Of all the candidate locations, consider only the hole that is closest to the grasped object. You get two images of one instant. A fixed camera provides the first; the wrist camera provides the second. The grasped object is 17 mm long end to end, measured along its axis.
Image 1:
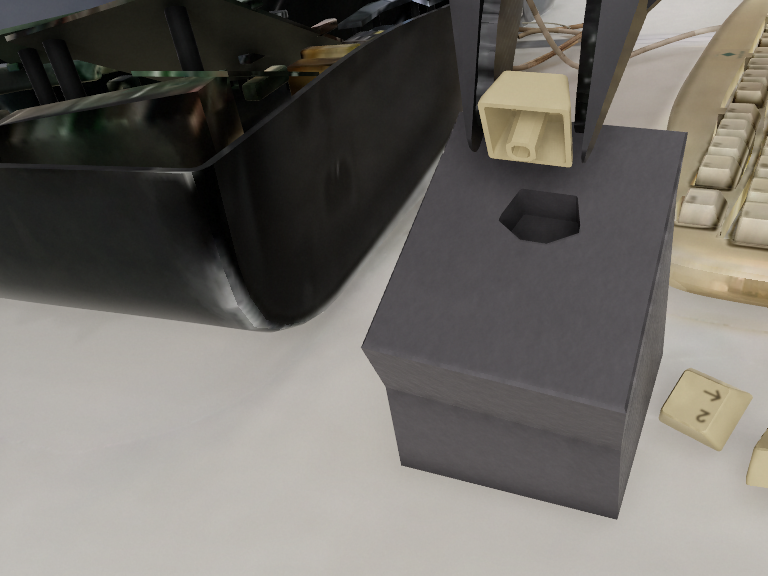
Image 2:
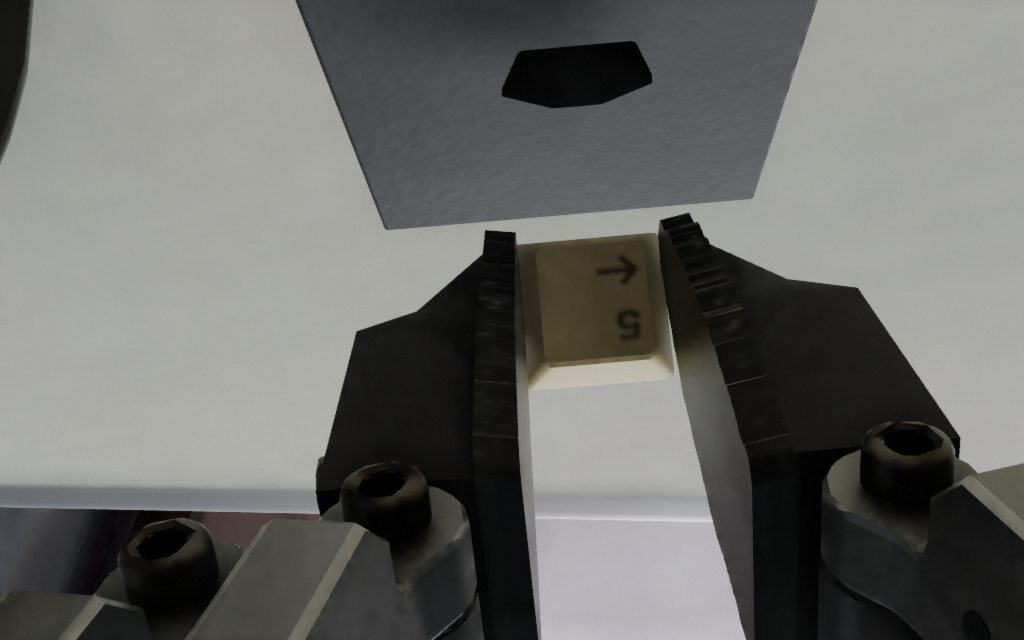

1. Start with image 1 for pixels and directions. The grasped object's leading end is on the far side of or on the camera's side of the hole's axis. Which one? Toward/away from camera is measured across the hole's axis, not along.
Far side

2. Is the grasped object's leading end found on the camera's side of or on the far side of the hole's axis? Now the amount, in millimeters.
Far side, 0.8 mm

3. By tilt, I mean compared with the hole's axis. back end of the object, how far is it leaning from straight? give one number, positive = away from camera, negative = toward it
-3.2°

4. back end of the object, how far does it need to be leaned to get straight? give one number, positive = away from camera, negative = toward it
+3.2°

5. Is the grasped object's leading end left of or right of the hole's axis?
Left

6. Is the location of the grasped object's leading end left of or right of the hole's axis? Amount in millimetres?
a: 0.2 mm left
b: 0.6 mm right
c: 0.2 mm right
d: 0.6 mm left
d

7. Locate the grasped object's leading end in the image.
(532, 153)

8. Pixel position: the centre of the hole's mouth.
(541, 216)

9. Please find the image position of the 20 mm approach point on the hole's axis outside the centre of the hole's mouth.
(536, 157)

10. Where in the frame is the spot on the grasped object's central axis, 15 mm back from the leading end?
(526, 102)

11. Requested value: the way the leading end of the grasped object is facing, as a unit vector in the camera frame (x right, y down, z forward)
[0.26, 0.46, 0.85]

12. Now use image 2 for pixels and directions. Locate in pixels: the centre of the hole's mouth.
(576, 77)

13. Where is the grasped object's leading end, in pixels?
(585, 234)

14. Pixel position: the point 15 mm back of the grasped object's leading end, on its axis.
(597, 362)

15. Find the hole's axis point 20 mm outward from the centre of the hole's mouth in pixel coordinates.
(592, 231)

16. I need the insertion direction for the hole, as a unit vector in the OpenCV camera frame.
[-0.07, -0.94, 0.32]

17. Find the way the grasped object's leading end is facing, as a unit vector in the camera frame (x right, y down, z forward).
[-0.08, -0.96, 0.27]

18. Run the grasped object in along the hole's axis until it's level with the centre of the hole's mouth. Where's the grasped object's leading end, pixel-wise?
(569, 75)

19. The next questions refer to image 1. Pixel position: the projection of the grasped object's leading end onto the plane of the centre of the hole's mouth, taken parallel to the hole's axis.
(538, 213)
